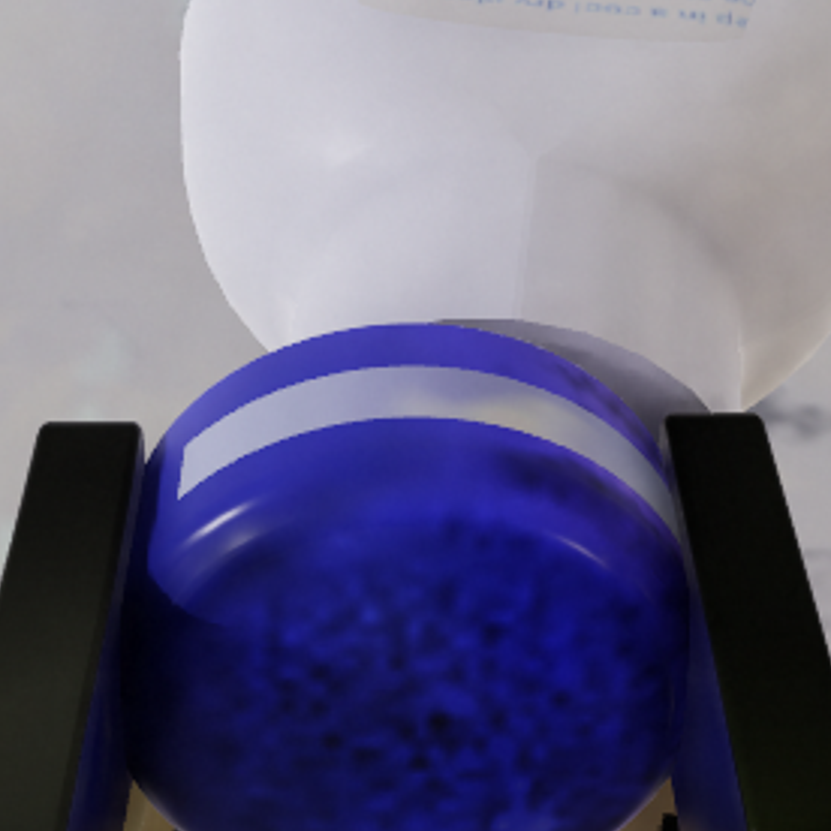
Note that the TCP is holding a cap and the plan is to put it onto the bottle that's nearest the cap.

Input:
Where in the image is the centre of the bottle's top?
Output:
(501, 502)

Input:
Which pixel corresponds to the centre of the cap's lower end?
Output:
(405, 542)

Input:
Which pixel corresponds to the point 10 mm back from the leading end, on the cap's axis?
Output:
(405, 647)

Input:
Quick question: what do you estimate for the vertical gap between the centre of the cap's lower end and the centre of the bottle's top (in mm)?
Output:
4

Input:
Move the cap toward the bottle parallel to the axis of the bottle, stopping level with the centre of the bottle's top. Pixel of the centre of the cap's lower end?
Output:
(411, 500)

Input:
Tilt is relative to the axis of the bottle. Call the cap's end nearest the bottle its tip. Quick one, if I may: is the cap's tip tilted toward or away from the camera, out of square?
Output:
Away

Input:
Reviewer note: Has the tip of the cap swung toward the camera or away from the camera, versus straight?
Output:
The tip has swung 7° away from the camera.

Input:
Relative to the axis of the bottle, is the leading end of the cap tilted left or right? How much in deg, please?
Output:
6° left

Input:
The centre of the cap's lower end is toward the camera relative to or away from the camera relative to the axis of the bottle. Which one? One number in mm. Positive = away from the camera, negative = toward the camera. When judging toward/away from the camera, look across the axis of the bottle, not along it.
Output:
1
